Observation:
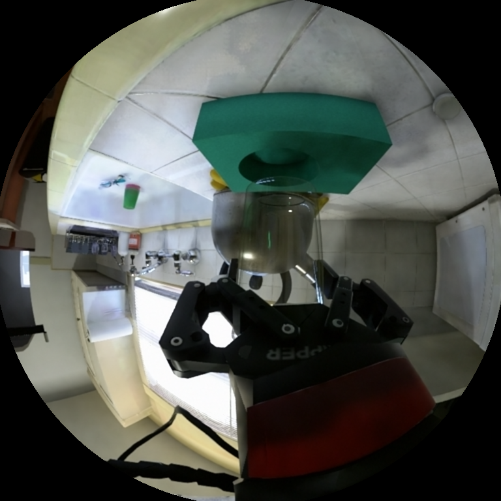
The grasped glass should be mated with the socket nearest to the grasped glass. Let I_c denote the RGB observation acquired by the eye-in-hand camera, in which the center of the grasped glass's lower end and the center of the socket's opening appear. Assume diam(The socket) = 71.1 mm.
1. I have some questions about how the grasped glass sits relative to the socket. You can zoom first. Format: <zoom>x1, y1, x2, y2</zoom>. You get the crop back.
<zoom>120, 140, 390, 410</zoom>
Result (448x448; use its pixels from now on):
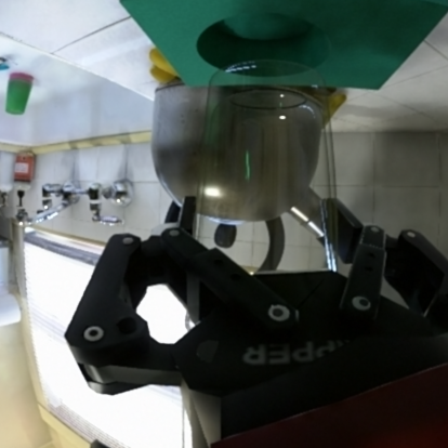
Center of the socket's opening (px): (263, 50)
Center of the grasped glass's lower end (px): (267, 78)
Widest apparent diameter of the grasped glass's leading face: 110 px
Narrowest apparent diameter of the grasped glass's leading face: 36 px
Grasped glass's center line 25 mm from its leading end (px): (267, 122)
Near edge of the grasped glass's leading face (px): (267, 57)
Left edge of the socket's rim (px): (197, 52)
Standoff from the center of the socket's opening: 11.7 mm
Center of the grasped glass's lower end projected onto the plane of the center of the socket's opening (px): (266, 59)
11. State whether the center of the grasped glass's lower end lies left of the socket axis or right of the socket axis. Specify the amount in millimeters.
1.5 mm right
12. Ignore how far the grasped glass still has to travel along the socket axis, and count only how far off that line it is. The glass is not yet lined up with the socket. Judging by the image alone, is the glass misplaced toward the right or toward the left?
Toward the right
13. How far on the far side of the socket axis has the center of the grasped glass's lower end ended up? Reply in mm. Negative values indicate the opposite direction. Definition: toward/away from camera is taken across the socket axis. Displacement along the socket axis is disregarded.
+10.8
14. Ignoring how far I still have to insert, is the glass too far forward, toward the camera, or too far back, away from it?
It's too far back.
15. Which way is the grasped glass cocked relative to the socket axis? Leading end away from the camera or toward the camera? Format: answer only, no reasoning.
Toward
